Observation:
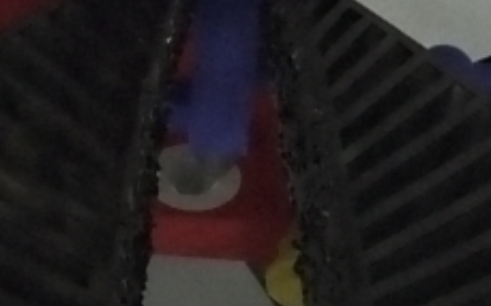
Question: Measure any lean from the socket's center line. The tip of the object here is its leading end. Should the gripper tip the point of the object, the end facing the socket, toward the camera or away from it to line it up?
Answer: Toward the camera
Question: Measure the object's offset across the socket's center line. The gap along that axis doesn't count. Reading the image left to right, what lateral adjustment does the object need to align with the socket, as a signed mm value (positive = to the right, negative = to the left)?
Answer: -3 mm
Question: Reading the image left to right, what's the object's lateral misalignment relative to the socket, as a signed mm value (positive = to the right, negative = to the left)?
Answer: +3 mm
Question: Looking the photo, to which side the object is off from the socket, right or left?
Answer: Right
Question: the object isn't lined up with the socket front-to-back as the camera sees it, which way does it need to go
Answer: back, away from the camera
